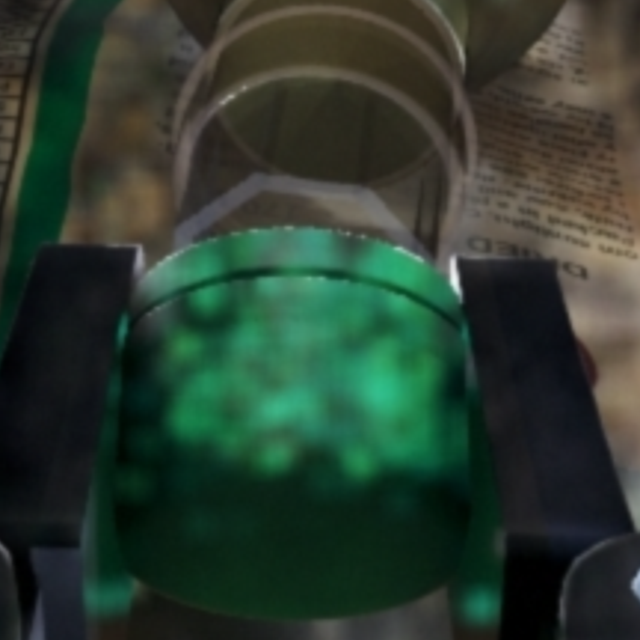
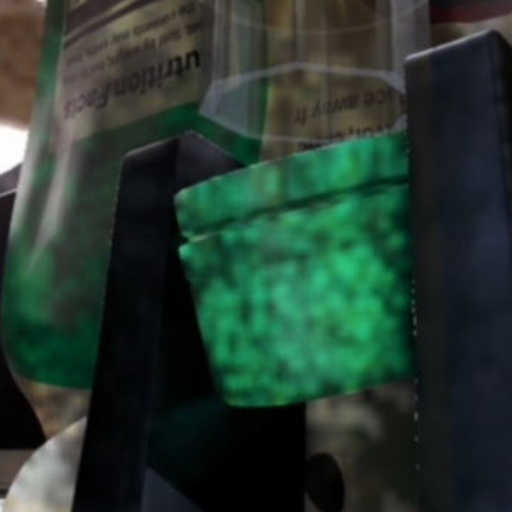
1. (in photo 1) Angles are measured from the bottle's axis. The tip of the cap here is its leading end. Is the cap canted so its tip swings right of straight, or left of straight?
Left
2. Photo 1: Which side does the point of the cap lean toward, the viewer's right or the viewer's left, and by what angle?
The viewer's left, 7°
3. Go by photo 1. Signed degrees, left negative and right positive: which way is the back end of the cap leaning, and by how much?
+7°
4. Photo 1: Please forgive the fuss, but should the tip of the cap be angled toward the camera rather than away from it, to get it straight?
No
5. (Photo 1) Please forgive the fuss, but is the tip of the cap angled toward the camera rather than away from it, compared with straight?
Yes
